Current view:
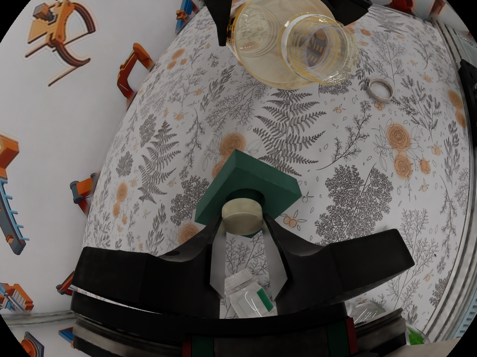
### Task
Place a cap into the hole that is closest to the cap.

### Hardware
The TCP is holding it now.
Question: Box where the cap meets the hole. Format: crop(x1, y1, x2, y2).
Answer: crop(190, 170, 290, 270)
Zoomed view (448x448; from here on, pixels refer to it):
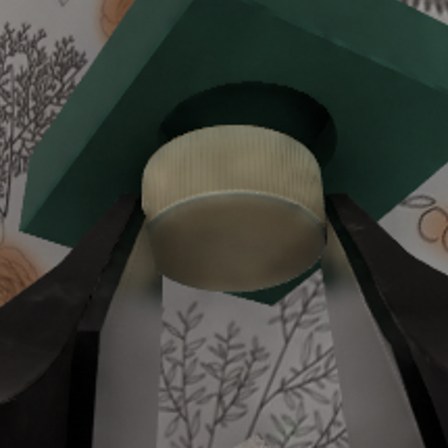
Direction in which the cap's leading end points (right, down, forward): [-0.01, -0.68, 0.73]

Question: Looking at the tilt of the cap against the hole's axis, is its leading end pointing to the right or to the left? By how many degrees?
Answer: Right, 1 deg
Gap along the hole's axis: 4.6 mm
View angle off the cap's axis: 53 deg
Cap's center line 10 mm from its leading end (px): x=233, y=230
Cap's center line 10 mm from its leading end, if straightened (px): x=234, y=230
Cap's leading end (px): x=231, y=182

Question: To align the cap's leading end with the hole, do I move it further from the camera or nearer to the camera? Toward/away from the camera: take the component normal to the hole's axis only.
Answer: Nearer

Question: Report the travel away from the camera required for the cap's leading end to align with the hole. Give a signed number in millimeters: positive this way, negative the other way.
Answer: -4.2
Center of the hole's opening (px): x=246, y=145
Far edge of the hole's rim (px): x=249, y=199
